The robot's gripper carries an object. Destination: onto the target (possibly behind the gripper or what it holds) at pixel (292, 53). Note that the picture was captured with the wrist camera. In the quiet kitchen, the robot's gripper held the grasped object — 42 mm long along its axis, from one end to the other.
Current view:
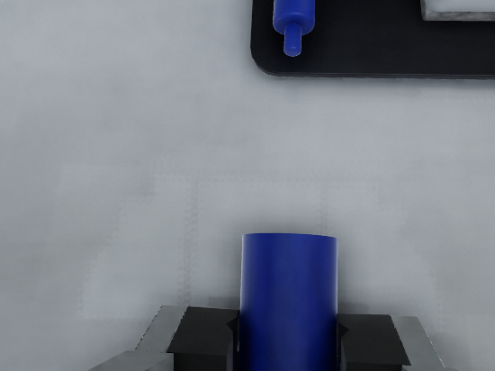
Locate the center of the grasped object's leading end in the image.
(289, 237)
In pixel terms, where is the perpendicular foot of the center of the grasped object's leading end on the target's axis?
(287, 240)
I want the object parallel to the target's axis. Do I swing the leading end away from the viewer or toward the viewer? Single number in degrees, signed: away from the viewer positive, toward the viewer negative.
1
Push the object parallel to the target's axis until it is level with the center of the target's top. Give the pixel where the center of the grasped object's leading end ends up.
(294, 37)
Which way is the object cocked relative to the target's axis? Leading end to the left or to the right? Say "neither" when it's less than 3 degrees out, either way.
neither
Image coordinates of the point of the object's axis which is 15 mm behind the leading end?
(288, 320)
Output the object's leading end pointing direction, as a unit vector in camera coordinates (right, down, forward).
[0.04, -0.94, 0.35]
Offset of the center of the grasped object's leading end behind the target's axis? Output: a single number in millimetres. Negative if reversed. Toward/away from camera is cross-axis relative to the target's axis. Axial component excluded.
-8.0
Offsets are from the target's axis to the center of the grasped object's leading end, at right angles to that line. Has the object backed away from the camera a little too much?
No
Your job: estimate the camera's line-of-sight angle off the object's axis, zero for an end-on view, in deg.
86
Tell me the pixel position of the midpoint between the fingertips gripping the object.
(287, 342)
